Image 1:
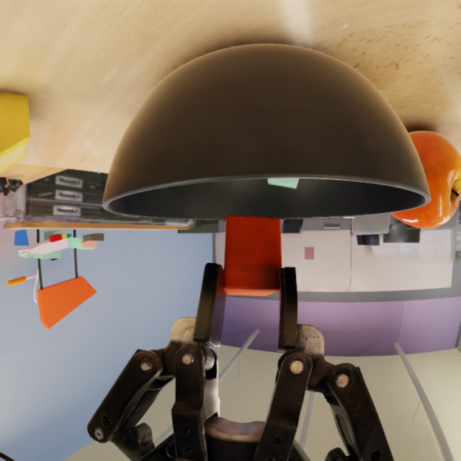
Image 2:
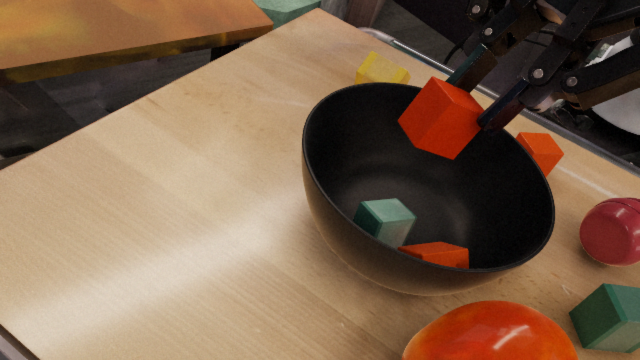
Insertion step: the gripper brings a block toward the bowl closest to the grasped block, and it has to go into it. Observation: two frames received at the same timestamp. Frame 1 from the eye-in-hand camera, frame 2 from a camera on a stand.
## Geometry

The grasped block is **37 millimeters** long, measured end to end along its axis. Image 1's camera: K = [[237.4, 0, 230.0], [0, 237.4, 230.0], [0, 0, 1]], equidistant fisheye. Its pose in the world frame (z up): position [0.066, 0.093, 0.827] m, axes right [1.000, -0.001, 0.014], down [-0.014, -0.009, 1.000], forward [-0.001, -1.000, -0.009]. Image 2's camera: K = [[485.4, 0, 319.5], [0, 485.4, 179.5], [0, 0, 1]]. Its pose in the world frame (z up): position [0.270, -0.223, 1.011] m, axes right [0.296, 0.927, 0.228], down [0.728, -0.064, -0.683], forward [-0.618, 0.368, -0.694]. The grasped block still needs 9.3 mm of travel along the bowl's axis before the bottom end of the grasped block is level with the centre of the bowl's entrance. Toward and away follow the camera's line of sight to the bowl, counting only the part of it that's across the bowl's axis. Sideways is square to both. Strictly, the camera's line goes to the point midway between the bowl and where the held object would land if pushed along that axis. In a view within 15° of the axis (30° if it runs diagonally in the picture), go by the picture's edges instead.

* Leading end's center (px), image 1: (250, 228)
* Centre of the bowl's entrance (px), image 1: (266, 211)
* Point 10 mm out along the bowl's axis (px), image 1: (266, 229)
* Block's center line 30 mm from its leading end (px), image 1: (248, 280)
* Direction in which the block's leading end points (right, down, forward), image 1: [0.04, -0.94, 0.35]
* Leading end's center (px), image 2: (424, 140)
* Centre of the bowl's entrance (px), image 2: (430, 160)
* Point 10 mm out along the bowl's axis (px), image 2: (436, 149)
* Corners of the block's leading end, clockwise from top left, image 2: (396, 120), (434, 134), (453, 160), (414, 147)
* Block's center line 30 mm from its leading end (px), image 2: (454, 104)
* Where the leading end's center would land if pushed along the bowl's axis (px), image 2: (419, 151)
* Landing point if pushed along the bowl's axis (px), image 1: (249, 212)

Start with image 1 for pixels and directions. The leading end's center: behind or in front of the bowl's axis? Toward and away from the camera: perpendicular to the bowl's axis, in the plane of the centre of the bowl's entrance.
Behind

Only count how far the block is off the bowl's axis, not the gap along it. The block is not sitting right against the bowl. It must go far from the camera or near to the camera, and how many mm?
Near to the camera, by 2.6 mm.

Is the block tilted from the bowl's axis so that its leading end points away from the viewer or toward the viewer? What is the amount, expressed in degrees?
Away, 20°

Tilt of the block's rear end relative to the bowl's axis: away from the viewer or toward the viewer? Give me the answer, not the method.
Toward

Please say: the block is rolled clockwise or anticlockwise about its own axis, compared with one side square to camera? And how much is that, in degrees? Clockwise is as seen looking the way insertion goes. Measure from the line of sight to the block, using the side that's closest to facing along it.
Clockwise, 6°

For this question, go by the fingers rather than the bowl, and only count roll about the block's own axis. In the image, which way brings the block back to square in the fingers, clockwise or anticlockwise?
anticlockwise

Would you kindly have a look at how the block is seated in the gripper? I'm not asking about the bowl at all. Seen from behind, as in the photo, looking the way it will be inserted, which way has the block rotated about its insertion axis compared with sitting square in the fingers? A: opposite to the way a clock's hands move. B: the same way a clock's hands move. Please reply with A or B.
B

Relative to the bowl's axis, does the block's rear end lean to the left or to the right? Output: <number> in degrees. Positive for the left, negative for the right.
1
